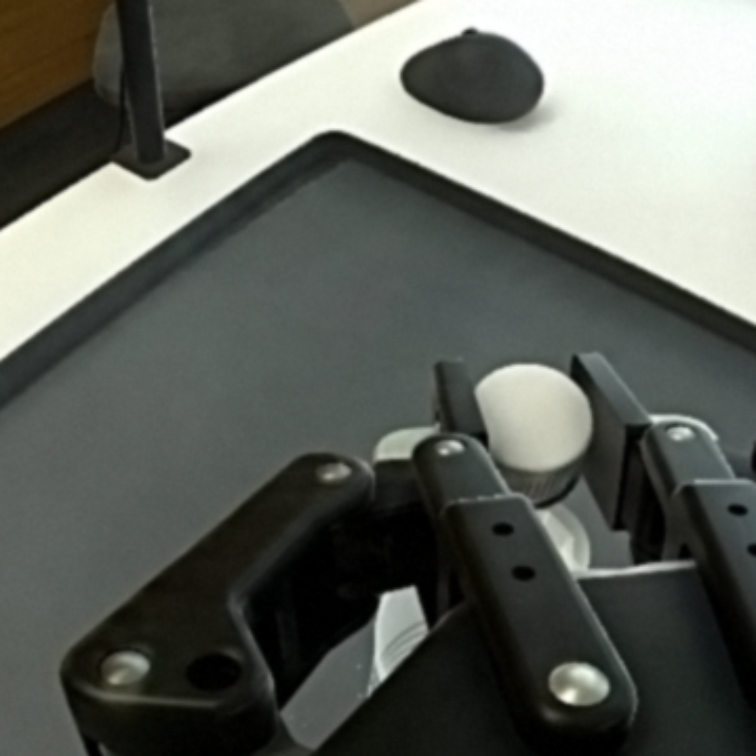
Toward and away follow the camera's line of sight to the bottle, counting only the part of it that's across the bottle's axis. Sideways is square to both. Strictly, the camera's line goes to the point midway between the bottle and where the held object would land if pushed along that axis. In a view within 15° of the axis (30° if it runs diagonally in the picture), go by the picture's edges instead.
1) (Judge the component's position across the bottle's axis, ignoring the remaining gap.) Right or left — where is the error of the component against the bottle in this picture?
Left
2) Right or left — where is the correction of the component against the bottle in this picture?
Right
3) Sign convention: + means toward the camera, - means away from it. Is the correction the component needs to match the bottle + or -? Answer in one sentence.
The correction is +.
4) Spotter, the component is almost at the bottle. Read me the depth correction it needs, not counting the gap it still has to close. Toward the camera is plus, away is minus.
+13 mm
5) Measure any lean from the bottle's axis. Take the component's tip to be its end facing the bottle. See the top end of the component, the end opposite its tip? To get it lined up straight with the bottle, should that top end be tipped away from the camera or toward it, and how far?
Away from the camera, 8 degrees.
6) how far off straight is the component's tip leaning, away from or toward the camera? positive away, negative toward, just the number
+8°
